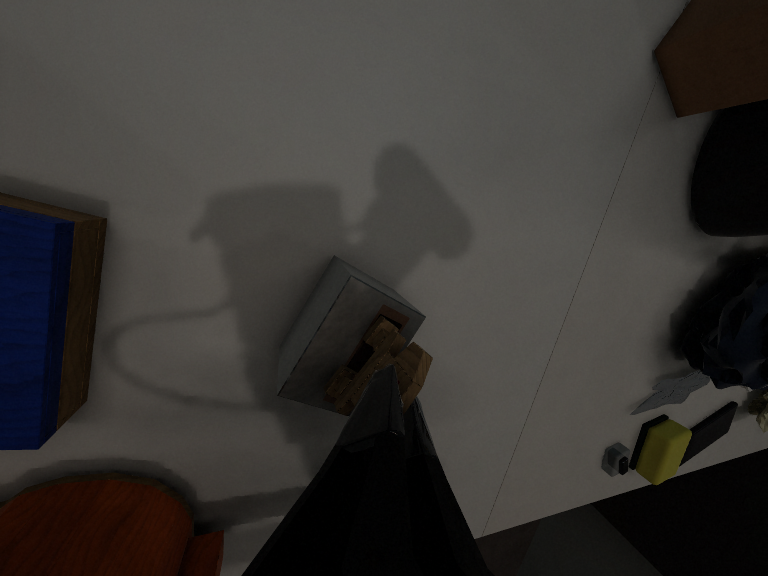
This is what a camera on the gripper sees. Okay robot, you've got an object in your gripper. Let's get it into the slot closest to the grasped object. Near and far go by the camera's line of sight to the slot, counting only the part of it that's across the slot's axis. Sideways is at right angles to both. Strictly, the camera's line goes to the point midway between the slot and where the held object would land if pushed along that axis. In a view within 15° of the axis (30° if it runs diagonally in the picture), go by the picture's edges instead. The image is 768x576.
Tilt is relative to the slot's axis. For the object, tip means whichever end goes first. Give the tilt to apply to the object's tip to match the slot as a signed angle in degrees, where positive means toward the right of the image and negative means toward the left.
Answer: +4°
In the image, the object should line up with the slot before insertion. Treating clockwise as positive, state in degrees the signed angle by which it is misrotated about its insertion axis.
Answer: +9°
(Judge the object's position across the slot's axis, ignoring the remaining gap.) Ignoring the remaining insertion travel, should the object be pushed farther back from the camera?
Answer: Yes.
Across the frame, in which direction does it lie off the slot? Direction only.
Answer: left
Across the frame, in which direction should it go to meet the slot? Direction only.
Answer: right
